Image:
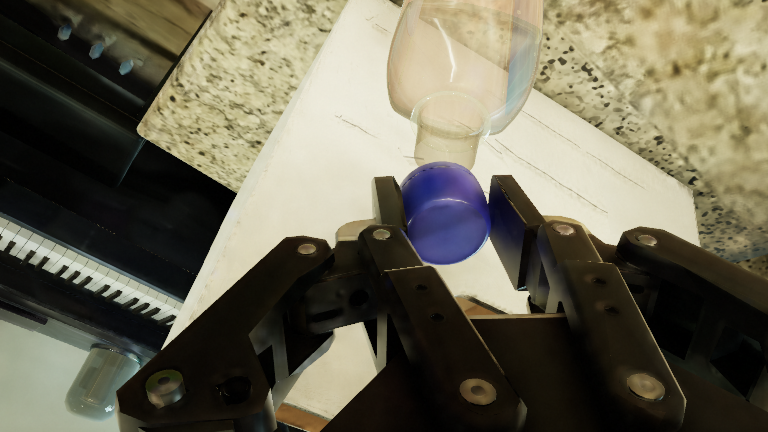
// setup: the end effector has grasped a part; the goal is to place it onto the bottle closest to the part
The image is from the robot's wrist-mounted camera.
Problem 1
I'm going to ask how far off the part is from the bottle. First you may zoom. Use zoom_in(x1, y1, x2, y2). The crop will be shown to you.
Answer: zoom_in(360, 100, 530, 270)
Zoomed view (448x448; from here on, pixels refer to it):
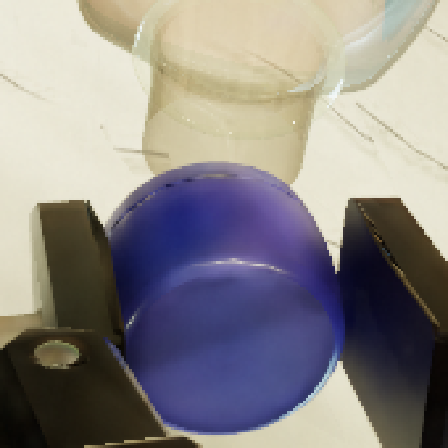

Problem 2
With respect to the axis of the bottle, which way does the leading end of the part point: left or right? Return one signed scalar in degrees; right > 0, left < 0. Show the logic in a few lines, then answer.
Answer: Leading end at x=205, y=253
20 mm back along its center line: x=227, y=346
If it were straight, that would be at x=183, y=375
The difference has a component of 38.1 px right
At about 8.09 px/mm, that's 38.1 / 8.09 = 4.7 mm
Its back end leans asin(4.7 / 20) = 14° that way, so its leading end points left
Final answer: -14

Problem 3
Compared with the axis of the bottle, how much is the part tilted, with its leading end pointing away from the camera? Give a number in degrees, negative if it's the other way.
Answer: +18

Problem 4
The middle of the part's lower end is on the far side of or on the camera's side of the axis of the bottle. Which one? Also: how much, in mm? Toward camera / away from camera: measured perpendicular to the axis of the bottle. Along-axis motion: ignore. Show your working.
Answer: Leading end at x=205, y=253, bottle at x=221, y=153
Gap along the axis ≈ 18.4 mm
Pushed straight on, it lands at x=222, y=153
Its miss has a component of 0.2 px away from the camera
Scale that way ≈ 4.83 px/mm
Offset = 0.2 / 4.83 = 0.0 mm
Final answer: 0.0 mm

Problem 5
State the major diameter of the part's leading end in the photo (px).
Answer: 223

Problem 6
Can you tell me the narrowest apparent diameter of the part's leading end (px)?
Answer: 179

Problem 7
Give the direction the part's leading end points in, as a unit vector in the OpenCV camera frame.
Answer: [-0.06, -0.60, 0.80]

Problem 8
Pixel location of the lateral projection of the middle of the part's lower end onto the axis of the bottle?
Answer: x=203, y=253
